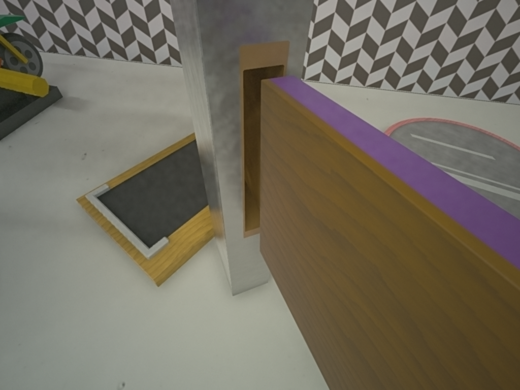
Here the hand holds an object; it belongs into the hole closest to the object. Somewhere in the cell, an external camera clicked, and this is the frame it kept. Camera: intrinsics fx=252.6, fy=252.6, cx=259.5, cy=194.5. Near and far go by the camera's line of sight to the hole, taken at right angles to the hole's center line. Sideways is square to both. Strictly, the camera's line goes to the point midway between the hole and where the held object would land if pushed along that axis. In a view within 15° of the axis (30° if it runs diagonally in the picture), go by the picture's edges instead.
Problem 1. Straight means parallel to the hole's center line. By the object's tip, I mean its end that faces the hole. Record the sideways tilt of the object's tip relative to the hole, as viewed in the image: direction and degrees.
Left, 4°
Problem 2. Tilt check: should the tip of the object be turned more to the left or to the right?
right
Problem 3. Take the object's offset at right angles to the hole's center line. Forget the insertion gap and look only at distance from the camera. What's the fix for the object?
Move it toward the camera.
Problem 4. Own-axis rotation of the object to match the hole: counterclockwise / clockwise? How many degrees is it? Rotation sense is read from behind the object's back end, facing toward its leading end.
counterclockwise, 1°
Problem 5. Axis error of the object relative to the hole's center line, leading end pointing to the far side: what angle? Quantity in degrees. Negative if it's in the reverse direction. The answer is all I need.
+6
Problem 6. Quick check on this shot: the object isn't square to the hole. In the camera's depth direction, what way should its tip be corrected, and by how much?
Toward the camera, 6°
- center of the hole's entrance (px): (259, 172)
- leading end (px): (272, 185)
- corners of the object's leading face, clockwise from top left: (260, 79), (293, 74), (278, 244), (259, 250)
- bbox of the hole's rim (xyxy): [243, 64, 284, 231]
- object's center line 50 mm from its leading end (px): (375, 332)
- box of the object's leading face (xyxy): [259, 74, 293, 250]
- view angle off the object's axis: 47°
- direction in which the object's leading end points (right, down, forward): [-0.39, -0.63, 0.68]
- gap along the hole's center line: 7 mm
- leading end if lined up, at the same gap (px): (266, 186)
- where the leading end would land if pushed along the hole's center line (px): (264, 171)
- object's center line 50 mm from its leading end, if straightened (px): (362, 342)
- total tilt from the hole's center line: 7°
